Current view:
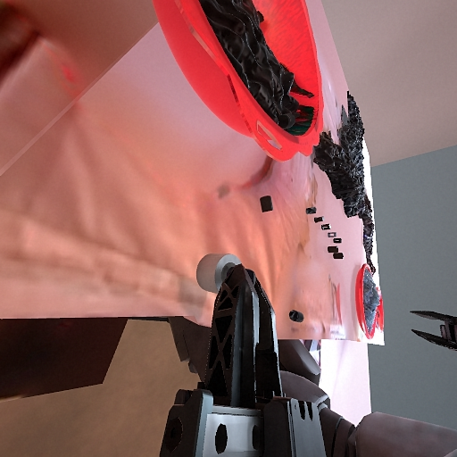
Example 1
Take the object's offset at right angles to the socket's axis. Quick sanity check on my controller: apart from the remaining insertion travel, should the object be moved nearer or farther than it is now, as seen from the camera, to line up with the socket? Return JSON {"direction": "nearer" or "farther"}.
{"direction": "farther"}
